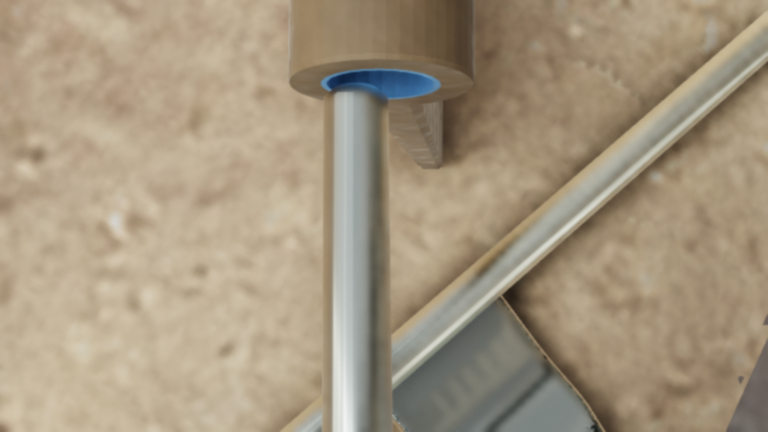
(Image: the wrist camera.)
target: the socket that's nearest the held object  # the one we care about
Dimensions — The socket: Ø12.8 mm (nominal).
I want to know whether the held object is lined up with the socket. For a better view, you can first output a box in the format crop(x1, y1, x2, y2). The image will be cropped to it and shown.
crop(190, 0, 500, 310)
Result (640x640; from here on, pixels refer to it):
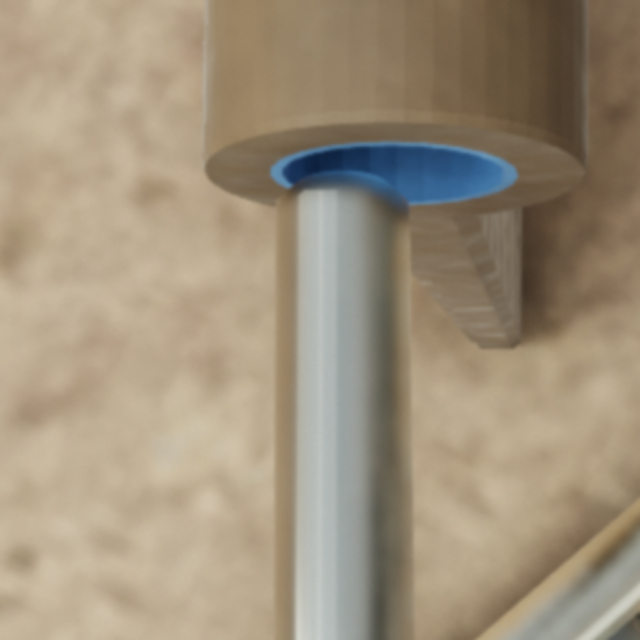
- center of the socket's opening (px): (394, 175)
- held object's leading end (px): (342, 189)
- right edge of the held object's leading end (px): (409, 188)
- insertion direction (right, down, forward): [0.01, -0.99, 0.11]
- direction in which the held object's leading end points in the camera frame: [-0.01, -0.97, 0.24]
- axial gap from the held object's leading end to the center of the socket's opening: 1.6 mm
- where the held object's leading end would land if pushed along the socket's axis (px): (342, 160)
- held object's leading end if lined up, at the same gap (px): (393, 203)
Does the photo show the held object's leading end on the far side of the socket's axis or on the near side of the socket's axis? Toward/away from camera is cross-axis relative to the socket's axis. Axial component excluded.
near side
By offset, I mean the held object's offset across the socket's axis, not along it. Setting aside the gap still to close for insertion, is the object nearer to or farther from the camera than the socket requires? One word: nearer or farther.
nearer
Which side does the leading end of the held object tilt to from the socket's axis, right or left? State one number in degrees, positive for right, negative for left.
-1
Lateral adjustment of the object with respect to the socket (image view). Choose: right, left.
Right
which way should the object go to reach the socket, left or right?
right
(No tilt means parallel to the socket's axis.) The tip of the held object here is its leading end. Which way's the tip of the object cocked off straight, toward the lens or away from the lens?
Away
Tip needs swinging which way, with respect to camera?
Toward the camera.
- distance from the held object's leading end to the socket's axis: 4.3 mm
